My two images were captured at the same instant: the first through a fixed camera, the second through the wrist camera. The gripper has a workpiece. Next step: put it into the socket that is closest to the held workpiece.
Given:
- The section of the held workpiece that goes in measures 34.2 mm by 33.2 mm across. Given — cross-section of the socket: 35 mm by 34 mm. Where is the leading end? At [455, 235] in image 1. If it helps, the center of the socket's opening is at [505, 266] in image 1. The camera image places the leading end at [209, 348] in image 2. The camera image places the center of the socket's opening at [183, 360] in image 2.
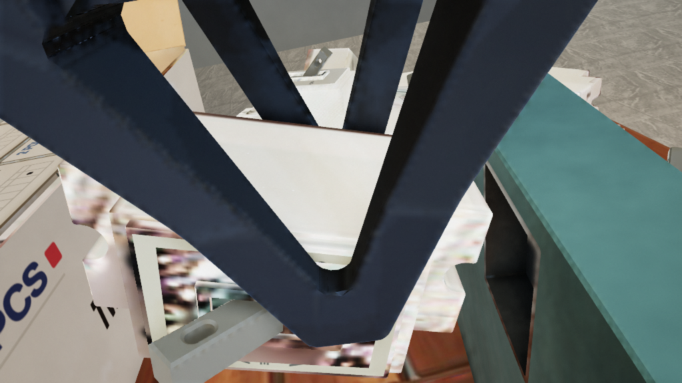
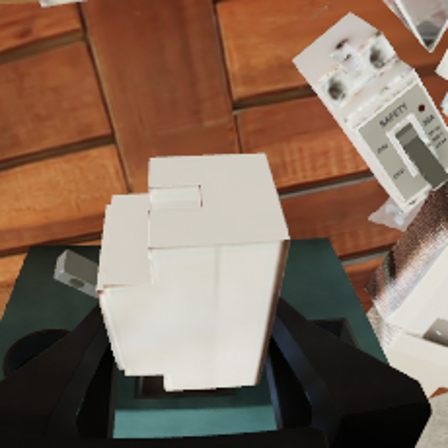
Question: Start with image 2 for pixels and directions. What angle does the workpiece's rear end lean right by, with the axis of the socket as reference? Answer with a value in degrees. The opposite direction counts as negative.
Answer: -1

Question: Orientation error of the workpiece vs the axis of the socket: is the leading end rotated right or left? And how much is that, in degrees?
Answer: right, 1 degree

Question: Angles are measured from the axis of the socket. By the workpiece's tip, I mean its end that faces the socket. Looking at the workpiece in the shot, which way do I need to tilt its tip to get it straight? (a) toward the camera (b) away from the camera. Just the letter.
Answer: a

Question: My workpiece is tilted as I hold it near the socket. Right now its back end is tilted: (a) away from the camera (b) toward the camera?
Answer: b

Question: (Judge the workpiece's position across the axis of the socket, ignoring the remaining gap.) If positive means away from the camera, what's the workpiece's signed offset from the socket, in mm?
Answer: -2.4 mm

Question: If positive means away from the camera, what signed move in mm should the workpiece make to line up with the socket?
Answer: +2.4 mm

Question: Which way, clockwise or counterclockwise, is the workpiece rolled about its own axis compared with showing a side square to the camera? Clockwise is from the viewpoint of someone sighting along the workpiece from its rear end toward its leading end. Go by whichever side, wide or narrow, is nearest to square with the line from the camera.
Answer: counterclockwise
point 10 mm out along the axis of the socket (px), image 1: [459, 271]
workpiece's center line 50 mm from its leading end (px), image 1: [244, 216]
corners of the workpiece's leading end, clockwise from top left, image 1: [456, 141], [497, 213], [454, 338], [427, 249]
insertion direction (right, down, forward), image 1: [0.99, -0.13, -0.09]
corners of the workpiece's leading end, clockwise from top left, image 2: [164, 313], [248, 308], [258, 386], [165, 392]
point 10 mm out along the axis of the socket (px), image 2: [183, 342]
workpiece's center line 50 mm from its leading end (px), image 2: [210, 266]
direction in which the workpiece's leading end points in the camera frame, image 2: [0.03, 0.74, 0.68]
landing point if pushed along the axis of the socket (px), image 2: [208, 364]
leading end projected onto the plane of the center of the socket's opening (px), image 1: [493, 230]
